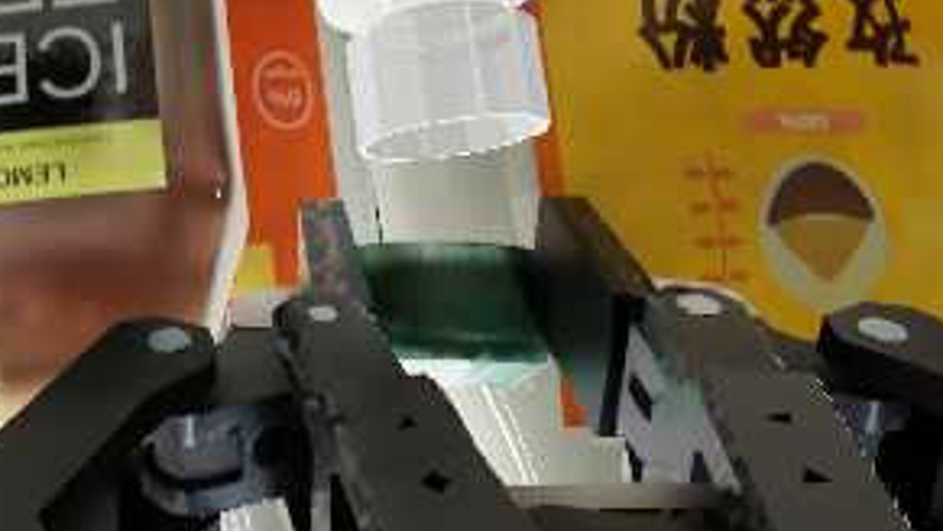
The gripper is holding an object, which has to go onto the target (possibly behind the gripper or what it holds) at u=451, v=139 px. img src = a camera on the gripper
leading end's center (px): [426, 253]
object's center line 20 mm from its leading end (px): [428, 368]
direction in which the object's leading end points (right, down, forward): [0.01, -0.99, 0.15]
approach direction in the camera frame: [-0.11, -0.98, 0.15]
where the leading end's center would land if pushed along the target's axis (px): [412, 147]
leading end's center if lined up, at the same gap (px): [466, 247]
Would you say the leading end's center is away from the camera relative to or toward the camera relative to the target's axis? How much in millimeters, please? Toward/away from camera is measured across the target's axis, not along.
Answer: Unclear from this view: probably between 8.0 mm toward and 5.0 mm away. A closer look or another angle would help.
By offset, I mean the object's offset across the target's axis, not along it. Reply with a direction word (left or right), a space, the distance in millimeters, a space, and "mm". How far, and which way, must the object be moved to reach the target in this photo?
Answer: right 7.0 mm
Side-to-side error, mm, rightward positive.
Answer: -7.0 mm
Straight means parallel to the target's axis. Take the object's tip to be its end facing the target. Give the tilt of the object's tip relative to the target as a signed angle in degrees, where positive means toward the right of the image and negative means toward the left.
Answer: +7°
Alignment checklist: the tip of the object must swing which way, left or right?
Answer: left
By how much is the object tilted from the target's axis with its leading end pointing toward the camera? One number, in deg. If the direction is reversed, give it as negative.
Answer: -1
